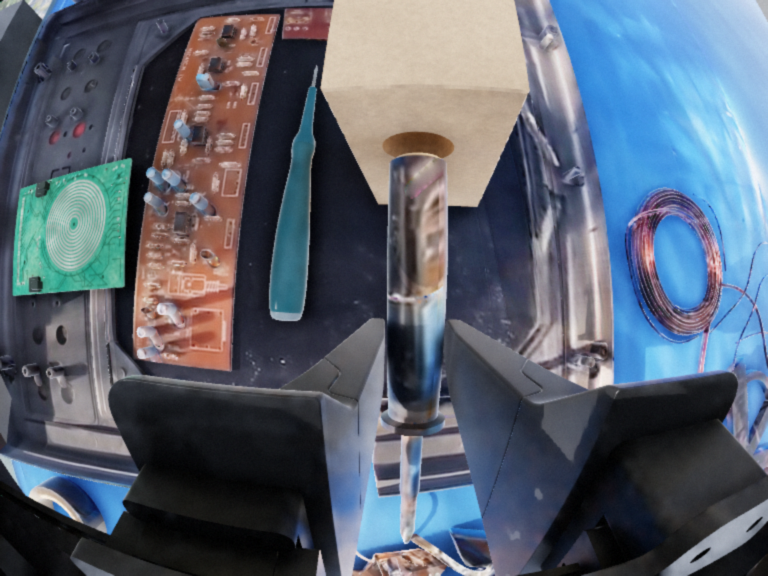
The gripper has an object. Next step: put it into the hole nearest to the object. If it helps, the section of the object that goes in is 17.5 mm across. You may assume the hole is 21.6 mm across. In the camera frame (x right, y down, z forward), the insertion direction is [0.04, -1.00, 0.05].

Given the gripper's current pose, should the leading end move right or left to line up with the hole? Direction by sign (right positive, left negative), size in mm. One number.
0
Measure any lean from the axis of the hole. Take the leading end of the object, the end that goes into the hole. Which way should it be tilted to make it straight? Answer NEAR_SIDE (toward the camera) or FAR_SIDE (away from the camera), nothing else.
FAR_SIDE
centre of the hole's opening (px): [418, 147]
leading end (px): [418, 159]
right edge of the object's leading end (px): [446, 159]
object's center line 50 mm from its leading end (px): [415, 327]
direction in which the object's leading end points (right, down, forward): [0.02, -1.00, -0.04]
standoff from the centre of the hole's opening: 4 mm
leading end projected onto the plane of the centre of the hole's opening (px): [418, 148]
